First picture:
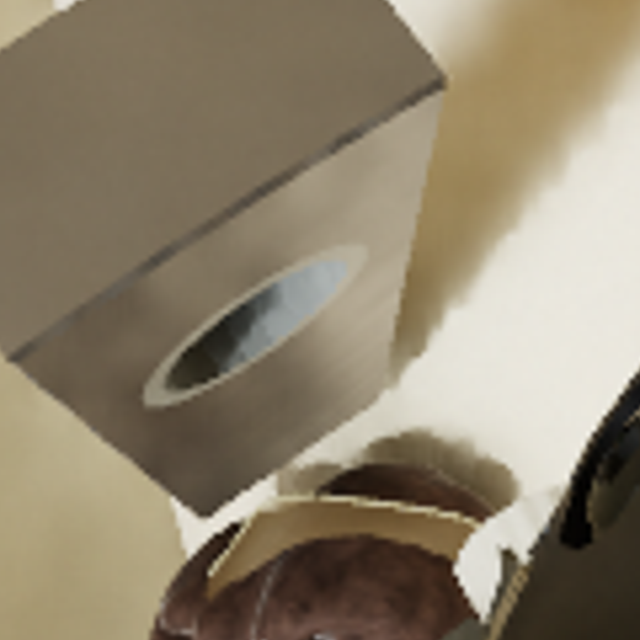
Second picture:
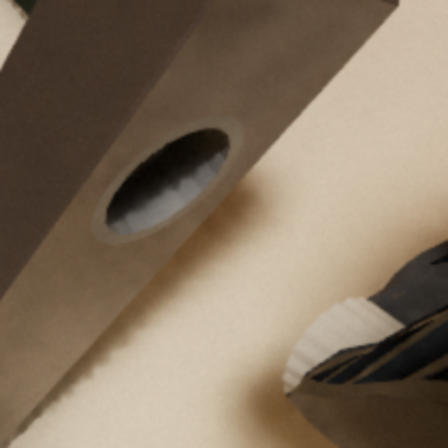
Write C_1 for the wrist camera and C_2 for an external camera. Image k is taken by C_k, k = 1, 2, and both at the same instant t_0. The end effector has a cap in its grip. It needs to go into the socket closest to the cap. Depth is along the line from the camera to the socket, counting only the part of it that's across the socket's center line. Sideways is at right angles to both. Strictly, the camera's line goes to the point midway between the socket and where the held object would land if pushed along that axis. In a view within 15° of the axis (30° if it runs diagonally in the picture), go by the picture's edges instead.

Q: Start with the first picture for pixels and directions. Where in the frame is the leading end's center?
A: (538, 535)
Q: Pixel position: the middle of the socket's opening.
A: (255, 327)
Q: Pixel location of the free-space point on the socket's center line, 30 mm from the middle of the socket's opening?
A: (461, 621)
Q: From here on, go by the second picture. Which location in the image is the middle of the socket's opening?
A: (167, 184)
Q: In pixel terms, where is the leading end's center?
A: (329, 351)
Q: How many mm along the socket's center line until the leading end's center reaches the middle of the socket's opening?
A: 27.9 mm
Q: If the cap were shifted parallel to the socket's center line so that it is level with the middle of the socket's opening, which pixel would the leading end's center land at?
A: (207, 187)
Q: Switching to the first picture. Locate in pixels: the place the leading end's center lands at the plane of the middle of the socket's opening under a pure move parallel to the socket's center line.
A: (350, 267)
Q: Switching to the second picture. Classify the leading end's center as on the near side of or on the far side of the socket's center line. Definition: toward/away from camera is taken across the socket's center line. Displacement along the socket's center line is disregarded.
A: Far side
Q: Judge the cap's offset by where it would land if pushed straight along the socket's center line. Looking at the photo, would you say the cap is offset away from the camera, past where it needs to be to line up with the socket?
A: Yes
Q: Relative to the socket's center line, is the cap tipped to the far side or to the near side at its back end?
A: Near side
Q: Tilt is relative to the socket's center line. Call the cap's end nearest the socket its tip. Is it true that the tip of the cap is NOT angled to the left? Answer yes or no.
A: no
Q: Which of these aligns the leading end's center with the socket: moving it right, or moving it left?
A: Left
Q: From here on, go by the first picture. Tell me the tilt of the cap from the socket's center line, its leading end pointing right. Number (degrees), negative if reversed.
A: 7
